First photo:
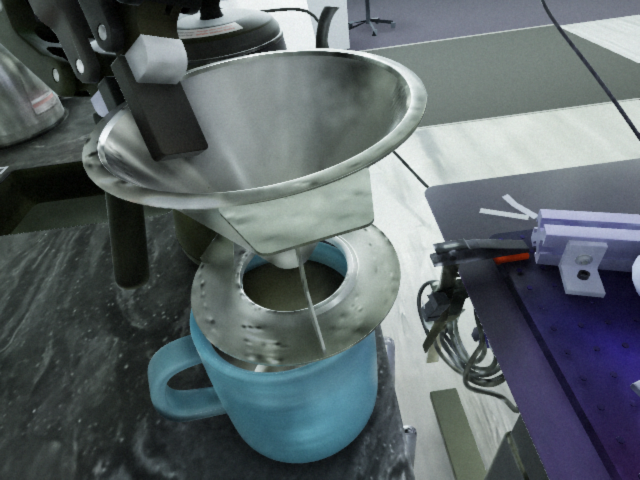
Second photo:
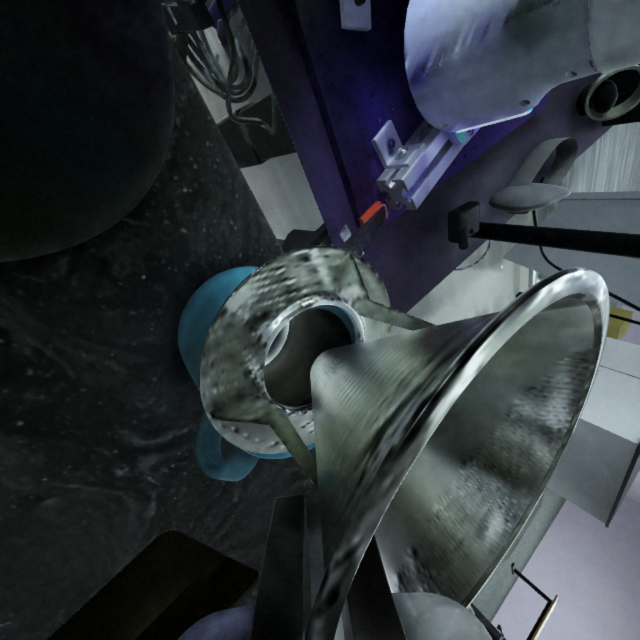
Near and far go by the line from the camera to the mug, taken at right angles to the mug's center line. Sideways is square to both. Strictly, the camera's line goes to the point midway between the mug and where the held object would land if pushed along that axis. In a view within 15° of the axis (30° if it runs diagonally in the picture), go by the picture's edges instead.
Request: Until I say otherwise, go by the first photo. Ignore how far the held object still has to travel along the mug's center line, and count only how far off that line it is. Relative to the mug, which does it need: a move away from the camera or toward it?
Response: toward
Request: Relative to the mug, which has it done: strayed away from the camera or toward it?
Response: away
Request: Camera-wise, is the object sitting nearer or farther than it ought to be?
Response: farther
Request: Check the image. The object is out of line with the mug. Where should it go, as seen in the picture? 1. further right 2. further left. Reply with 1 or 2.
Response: 2
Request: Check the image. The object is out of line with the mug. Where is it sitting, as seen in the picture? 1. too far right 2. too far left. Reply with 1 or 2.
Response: 1
